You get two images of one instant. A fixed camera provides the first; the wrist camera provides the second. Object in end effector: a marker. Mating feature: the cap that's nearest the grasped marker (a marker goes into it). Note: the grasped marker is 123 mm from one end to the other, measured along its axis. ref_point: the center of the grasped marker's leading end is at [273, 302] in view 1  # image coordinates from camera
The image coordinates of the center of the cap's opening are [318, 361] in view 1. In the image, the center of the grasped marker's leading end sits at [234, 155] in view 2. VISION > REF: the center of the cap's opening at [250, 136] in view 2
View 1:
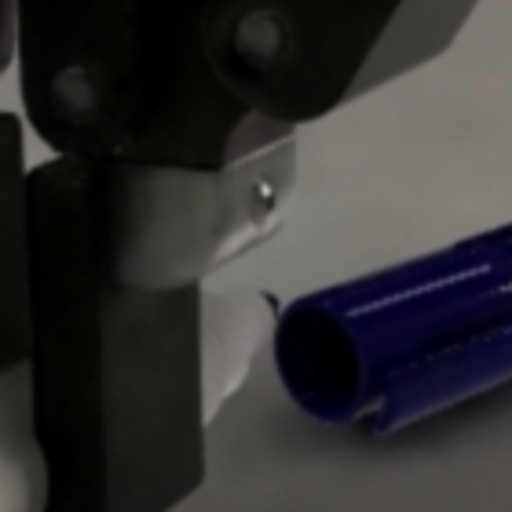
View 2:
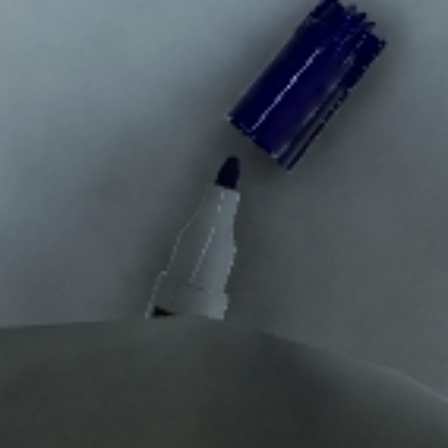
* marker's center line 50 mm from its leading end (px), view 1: [64, 422]
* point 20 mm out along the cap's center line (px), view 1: [192, 407]
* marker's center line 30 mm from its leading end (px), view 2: [191, 291]
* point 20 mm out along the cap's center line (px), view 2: [195, 204]
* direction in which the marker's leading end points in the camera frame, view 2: [0.32, -0.93, 0.18]
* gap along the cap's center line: 6.1 mm
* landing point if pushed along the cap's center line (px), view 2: [252, 133]
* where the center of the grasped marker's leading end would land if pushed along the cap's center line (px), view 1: [312, 289]
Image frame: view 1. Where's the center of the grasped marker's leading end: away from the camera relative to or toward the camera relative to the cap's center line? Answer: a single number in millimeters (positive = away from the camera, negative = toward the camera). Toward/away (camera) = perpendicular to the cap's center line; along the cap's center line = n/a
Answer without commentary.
-3.1
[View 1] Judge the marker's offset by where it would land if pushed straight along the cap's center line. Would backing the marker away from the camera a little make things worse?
No
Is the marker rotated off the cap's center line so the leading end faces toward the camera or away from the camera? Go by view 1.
away
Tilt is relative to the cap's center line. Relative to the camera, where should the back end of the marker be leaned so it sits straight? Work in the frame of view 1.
Away from the camera
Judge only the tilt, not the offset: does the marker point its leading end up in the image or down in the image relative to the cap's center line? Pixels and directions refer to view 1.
up
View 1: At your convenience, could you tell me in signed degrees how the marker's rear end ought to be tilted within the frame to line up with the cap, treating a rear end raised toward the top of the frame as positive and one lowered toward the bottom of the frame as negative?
+5°
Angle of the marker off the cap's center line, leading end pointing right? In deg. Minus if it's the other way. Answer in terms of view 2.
-21
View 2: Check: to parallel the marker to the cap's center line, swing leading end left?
no
